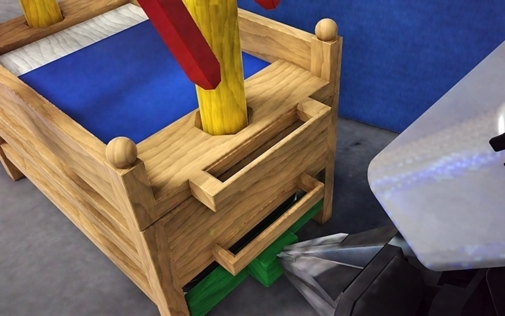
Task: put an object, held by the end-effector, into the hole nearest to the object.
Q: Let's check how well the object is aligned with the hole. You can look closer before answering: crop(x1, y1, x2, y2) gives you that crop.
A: crop(70, 0, 350, 280)
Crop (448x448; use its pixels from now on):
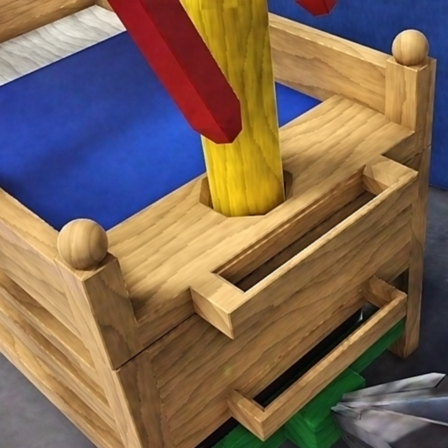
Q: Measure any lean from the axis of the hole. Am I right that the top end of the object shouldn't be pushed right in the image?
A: No
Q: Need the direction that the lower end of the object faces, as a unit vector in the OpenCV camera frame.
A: [0.44, 0.68, 0.59]
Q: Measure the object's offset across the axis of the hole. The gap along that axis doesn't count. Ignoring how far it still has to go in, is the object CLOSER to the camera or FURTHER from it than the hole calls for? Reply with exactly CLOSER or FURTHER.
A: CLOSER
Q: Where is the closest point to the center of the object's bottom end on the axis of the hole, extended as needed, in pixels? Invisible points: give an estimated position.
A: (299,65)
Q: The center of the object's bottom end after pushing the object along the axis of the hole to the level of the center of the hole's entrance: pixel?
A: (294,227)
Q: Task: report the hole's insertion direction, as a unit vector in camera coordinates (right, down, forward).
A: [0.07, 0.75, 0.66]
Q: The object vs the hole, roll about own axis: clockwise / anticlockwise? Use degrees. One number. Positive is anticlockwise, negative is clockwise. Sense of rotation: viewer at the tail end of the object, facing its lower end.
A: 14
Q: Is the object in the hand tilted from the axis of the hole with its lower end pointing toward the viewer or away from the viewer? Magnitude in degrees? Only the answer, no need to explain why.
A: Toward, 1°
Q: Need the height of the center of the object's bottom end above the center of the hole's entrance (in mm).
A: 38.5 mm
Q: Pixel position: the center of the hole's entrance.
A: (310,222)
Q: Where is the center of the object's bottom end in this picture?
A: (281,69)
